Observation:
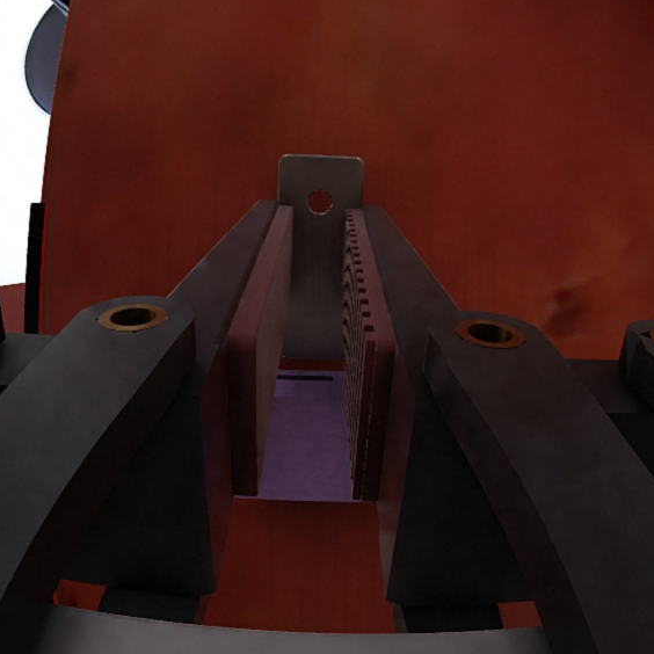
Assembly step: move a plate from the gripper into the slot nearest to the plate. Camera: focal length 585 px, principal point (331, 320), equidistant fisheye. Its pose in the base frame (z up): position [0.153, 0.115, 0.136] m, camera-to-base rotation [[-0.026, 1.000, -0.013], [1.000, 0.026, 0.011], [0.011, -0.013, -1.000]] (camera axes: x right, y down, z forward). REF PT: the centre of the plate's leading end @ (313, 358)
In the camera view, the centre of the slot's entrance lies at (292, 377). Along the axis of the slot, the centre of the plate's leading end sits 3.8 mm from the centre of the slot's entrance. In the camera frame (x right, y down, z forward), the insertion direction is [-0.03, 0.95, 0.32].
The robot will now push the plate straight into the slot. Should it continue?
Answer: No. Tilt the plate's back end 6 degrees to the far side, pivoting on its leading end. Shift the plate 5 mm left and 3 mm to the near side. Then guide it straight in.
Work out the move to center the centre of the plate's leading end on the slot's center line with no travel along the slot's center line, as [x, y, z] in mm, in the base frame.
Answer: [1.0, -5.0, 2.7]
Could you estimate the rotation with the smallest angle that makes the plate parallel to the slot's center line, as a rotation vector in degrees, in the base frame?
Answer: [0, -6, 1]
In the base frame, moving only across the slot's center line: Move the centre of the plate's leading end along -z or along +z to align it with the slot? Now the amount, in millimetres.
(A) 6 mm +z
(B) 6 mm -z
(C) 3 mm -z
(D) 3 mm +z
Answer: D
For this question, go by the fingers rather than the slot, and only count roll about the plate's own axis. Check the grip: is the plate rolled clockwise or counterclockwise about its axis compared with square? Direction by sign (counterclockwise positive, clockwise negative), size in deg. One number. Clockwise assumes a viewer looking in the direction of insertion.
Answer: -1
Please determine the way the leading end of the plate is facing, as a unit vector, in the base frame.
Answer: [0.90, -0.02, -0.43]
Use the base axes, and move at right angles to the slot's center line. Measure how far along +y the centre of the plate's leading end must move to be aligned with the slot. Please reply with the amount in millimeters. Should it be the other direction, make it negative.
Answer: -5
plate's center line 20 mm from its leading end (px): (316, 280)
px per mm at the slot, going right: 4.2
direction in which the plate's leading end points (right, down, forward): [-0.05, 0.91, 0.42]
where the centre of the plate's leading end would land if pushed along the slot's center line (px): (313, 373)
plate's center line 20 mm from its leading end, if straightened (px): (315, 277)
